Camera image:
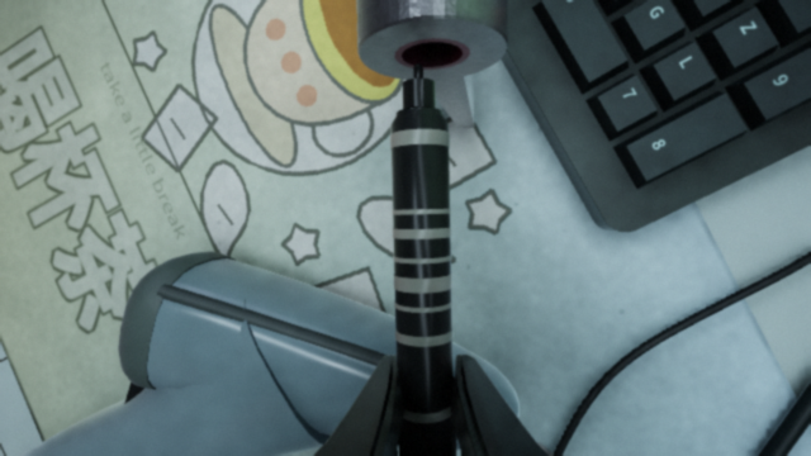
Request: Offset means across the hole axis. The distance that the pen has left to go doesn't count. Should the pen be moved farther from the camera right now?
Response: Yes
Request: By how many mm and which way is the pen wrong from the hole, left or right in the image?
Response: 3.0 mm left
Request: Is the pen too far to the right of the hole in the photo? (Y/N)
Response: N
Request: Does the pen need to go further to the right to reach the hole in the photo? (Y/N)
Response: Y
